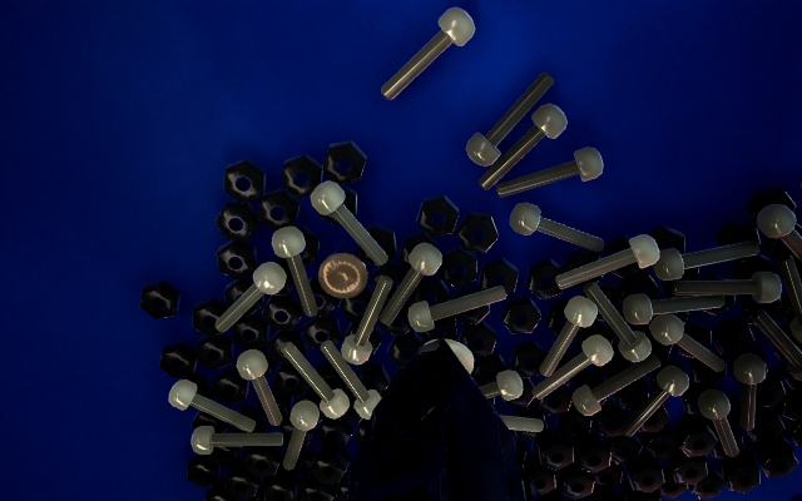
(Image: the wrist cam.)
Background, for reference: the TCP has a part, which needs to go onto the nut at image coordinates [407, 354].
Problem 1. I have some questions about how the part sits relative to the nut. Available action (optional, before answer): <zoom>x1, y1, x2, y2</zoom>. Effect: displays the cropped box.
<zoom>360, 240, 550, 430</zoom>
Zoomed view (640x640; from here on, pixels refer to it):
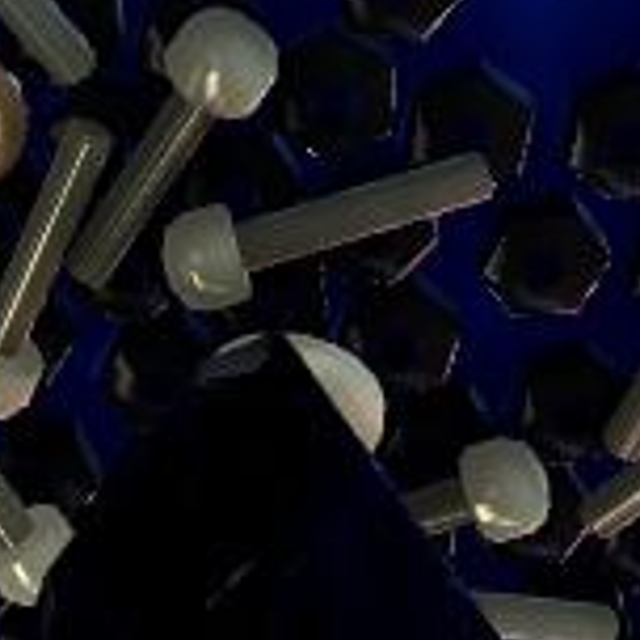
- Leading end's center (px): (292, 396)
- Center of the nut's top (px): (159, 385)
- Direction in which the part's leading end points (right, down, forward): [0.19, -0.64, 0.74]
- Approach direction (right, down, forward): [0.01, -0.44, 0.90]
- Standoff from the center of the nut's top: 4 mm
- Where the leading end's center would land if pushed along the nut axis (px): (289, 362)

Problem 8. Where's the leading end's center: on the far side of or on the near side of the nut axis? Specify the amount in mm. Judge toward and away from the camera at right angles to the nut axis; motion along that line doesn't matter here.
Near side, 1 mm

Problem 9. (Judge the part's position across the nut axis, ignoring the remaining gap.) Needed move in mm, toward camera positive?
-1 mm

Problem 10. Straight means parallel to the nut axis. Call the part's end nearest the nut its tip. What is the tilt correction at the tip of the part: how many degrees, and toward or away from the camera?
14° away from the camera

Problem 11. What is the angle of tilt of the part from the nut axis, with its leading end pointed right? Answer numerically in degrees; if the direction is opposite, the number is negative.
11

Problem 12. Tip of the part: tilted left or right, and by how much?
Right by 11°

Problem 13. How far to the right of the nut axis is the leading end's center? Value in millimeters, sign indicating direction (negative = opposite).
8

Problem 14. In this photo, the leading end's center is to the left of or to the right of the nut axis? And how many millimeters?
Right, 8 mm
